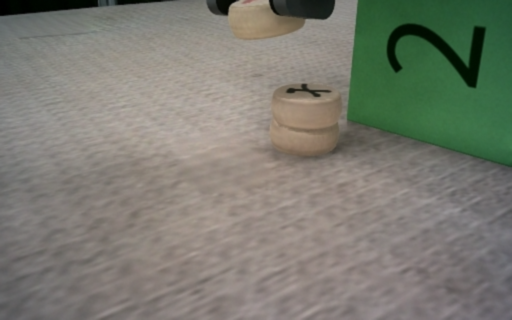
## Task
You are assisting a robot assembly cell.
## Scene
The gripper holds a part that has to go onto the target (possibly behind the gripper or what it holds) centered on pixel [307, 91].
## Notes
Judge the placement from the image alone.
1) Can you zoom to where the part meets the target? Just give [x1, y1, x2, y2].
[130, 0, 360, 230]
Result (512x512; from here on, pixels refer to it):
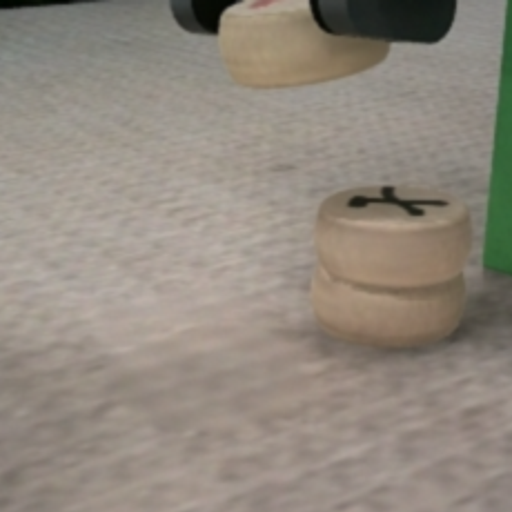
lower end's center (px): x=310, y=69
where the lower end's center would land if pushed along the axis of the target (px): x=310, y=207
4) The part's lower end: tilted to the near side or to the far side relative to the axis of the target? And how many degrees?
far side, 2°
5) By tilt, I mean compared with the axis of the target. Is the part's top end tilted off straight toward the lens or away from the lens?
Toward the lens, 2 degrees.
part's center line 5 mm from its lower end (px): x=305, y=34
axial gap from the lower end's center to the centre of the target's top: 20.8 mm
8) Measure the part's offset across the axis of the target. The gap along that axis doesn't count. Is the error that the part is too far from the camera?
No
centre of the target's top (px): x=394, y=202
